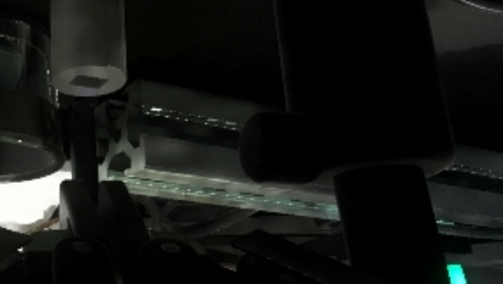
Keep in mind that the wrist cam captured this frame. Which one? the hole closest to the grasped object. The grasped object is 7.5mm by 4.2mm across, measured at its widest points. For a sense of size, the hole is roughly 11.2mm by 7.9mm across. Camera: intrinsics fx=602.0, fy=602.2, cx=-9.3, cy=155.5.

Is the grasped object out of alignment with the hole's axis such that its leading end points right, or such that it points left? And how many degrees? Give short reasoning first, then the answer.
Leading end at x=80, y=106
20 mm back along its center line: x=83, y=159
If it were straight, that would be at x=81, y=165
The difference has a component of 2.2 px right
At about 3.23 px/mm, that's 2.2 / 3.23 = 0.7 mm
Its tail end leans asin(0.7 / 20) = 2° that way, so its leading end points left
Final answer: Left, 2°
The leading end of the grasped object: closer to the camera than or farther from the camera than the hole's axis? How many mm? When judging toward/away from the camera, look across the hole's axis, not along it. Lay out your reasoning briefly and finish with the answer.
Leading end at x=80, y=106, hole at x=88, y=81
Gap along the axis ≈ 8.3 mm
Pushed straight in, it lands at x=80, y=82
Its miss has a component of 0.5 px farther from the camera
Scale that way ≈ 1.25 px/mm
Offset = 0.5 / 1.25 = 0.4 mm
Final answer: Farther, 0.4 mm
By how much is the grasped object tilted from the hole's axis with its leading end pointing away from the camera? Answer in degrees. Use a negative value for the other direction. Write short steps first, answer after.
Leading end at x=80, y=106
20 mm back along its center line: x=83, y=159
If it were straight, that would be at x=81, y=165
The difference has a component of 4.1 px closer to the camera
At about 0.91 px/mm, that's 4.1 / 0.91 = 4.5 mm
Its tail end leans asin(4.5 / 20) = 13° that way, so its leading end points farther from the camera
Final answer: 13
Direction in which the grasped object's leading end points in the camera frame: [0.03, -0.86, 0.50]
